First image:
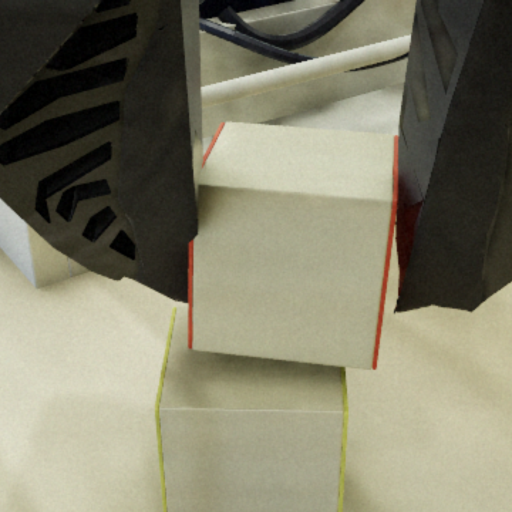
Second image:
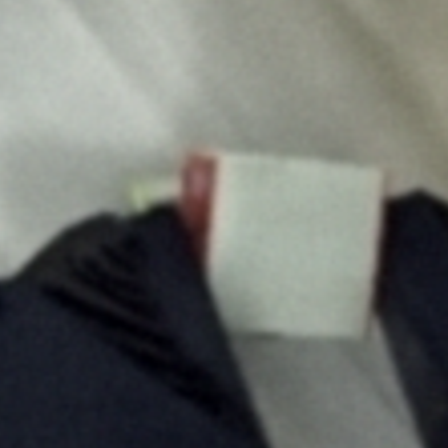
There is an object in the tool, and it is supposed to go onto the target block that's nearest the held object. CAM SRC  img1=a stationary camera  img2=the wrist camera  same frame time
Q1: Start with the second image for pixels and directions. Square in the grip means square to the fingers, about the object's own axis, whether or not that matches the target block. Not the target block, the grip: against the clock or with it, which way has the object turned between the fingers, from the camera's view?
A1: with
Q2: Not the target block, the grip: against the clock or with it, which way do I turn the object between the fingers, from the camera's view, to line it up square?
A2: against
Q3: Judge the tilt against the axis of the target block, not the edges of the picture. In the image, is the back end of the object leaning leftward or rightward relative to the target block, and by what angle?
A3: Rightward, 2.6°
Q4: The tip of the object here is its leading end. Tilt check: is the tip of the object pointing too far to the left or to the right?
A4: left
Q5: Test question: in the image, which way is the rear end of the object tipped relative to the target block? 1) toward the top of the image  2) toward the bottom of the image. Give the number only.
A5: 1
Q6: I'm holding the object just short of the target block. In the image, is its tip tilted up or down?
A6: Down
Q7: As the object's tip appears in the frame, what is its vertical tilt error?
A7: Tip tilted down
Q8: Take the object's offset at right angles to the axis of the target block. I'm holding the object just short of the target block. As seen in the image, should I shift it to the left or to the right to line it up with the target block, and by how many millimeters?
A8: To the left, 5.9 mm
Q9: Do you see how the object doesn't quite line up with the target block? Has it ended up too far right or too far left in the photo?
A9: It's ended up too far right.
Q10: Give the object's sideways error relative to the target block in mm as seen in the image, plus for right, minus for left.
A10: +5.9 mm
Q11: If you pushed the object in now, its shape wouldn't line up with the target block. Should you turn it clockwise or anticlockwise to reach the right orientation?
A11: Turn it anticlockwise.
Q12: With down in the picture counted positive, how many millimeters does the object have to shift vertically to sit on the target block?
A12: 7.6 mm
